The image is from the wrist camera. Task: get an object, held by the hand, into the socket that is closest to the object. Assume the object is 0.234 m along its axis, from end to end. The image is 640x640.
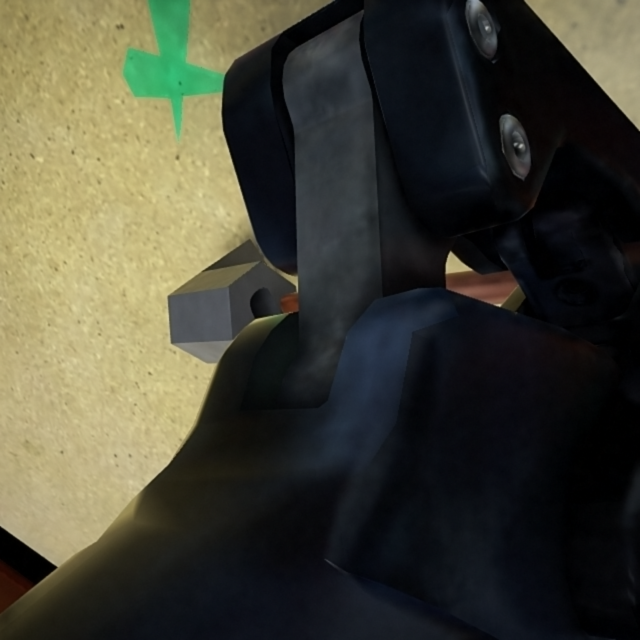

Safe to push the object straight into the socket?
No. Tilt the object's back end 6° further from the camera, pivoting on its leading end. Move the object 7 mm nearer to the camera. Then guide it straight in.
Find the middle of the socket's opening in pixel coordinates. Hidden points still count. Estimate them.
[265, 311]
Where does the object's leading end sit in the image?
[284, 309]
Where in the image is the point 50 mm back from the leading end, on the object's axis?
[376, 299]
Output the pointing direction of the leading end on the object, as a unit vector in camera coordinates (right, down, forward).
[-0.62, 0.05, 0.78]
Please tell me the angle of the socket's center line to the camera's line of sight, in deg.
39°
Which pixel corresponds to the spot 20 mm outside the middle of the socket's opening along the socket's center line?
[302, 308]
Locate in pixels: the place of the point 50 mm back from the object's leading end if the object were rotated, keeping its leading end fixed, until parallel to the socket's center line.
[386, 299]
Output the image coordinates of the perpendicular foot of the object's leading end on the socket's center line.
[270, 311]
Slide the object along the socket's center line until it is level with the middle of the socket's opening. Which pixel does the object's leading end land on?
[280, 310]
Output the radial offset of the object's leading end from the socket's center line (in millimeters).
7 mm
